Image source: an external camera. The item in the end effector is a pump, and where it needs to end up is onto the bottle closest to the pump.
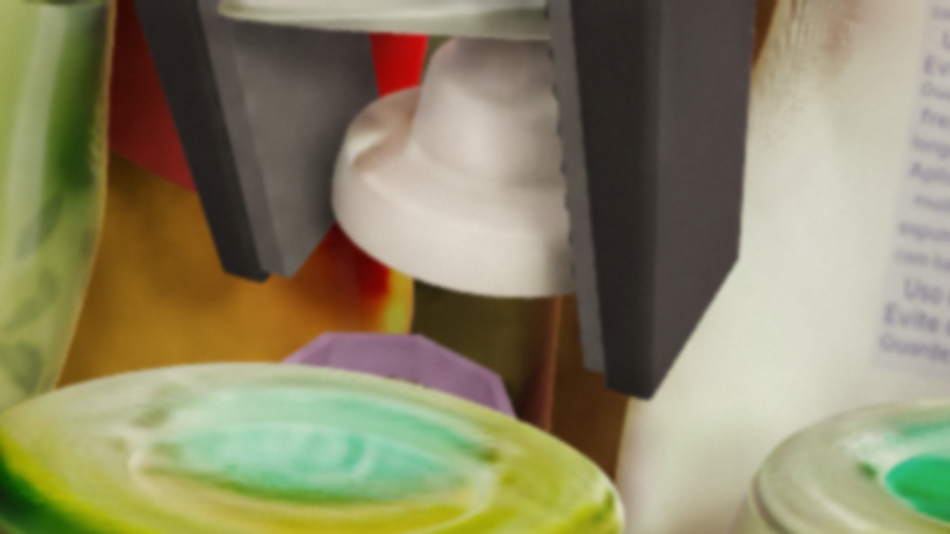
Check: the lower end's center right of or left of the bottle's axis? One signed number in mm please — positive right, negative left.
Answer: +5.6
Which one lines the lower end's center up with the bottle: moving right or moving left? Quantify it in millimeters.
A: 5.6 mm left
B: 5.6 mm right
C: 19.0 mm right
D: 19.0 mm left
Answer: A
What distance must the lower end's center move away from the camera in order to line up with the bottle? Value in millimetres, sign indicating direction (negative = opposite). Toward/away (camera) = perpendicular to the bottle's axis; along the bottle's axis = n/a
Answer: -1.0
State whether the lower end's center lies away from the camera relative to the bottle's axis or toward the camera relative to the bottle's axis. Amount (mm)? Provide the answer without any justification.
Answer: Away, 1.0 mm
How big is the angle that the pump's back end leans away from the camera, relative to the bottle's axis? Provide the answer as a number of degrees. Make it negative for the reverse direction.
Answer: +1
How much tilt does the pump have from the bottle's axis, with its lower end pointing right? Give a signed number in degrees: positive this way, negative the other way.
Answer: +5
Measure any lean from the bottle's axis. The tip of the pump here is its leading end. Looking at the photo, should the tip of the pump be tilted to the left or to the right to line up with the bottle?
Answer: To the left.
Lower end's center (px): [491, 219]
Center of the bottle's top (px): [395, 402]
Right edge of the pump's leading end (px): [651, 241]
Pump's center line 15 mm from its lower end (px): [507, 79]
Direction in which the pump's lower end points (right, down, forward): [-0.12, 0.80, 0.59]
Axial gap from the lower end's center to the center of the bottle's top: 22.7 mm
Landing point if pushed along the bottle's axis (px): [450, 408]
